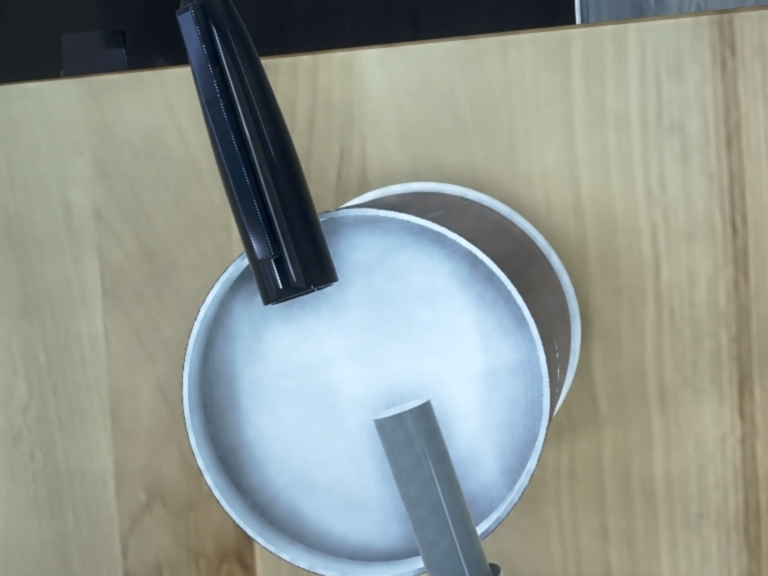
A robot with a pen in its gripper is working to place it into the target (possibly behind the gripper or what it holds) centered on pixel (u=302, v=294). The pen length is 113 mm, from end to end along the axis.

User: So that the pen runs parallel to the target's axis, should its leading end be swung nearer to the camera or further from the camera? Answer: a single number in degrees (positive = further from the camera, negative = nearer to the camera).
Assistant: -1
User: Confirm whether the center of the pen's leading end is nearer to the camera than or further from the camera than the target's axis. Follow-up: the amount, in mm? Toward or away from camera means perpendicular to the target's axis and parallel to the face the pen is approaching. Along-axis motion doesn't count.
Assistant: Unclear from this view: somewhere between 11.0 mm nearer and 2.0 mm further. I'd look again from closer, or from another side.
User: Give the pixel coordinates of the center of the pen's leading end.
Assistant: [401, 408]
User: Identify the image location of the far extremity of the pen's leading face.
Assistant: [399, 405]
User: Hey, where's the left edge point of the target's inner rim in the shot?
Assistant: [270, 305]
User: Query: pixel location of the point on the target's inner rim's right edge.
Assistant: [334, 283]
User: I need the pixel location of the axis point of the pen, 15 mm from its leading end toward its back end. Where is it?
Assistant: [435, 505]
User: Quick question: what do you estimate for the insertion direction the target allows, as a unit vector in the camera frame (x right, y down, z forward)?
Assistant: [-0.32, -0.95, 0.01]
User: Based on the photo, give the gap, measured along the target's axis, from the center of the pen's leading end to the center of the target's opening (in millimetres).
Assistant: 20.7
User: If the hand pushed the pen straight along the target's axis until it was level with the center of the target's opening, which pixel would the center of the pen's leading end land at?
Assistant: [356, 274]
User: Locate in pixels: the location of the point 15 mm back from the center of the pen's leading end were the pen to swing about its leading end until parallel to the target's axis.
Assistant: [433, 505]
